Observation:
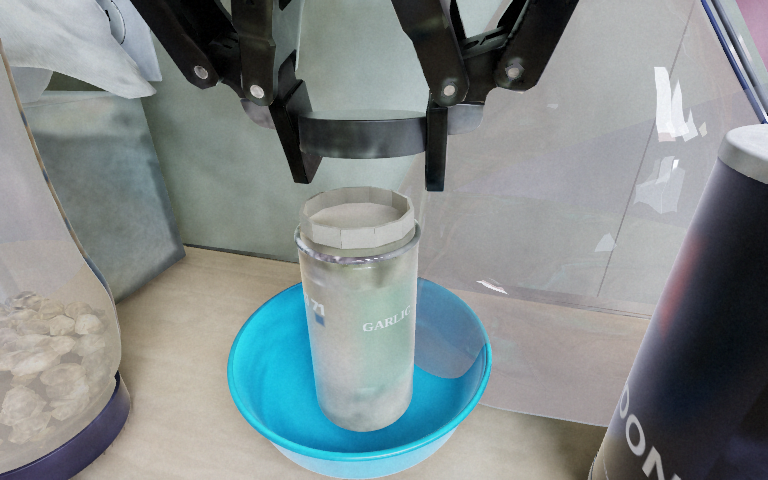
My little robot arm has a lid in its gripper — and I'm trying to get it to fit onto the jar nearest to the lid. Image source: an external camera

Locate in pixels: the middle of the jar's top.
(357, 205)

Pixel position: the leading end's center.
(364, 146)

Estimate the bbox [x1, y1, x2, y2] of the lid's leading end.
[300, 137, 428, 159]

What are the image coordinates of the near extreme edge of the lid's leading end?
(366, 159)

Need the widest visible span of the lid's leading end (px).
129

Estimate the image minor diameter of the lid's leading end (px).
22

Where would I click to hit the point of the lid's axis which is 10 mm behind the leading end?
(364, 120)

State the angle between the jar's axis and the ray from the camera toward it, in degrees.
68

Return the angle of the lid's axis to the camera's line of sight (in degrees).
81

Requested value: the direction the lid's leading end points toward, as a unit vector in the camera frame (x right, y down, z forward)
[0.00, 0.92, 0.39]

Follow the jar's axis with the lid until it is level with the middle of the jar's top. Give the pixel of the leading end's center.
(366, 192)

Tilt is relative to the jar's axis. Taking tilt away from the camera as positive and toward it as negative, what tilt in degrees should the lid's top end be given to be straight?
-4°

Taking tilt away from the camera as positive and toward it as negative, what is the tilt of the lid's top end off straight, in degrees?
+4°

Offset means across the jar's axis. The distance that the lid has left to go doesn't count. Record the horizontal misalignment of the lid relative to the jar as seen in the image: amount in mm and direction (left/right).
4 mm right

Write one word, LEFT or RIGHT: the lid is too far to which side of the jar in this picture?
RIGHT

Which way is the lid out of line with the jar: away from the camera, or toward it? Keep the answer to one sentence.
It is out of line away from the camera.
